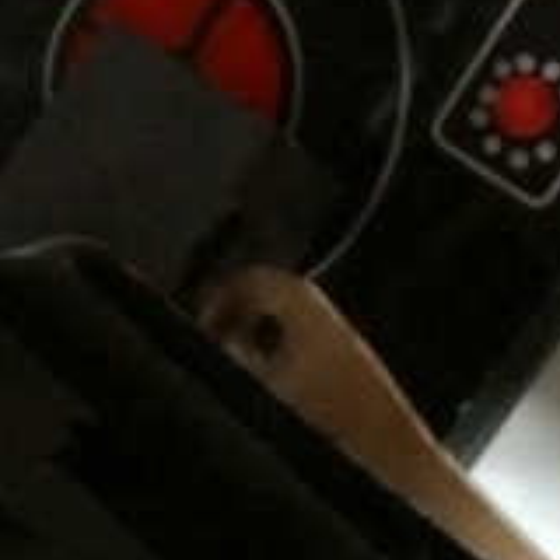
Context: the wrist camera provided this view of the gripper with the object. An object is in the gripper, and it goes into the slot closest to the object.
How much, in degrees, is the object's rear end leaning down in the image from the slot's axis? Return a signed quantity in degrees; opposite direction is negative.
11
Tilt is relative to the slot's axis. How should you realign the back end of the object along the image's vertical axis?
Tilt it up
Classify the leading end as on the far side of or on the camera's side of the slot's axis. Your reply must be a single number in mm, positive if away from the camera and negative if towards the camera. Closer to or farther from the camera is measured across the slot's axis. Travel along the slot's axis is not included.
0
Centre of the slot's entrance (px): (200, 270)
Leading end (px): (225, 288)
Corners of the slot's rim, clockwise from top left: (230, 211), (247, 218), (171, 327), (150, 326)
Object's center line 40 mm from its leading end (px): (398, 479)
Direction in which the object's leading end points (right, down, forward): [-0.68, -0.70, 0.22]
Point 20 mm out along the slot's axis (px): (300, 343)
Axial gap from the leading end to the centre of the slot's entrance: 5 mm
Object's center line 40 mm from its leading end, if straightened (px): (432, 439)
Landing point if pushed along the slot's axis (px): (200, 269)
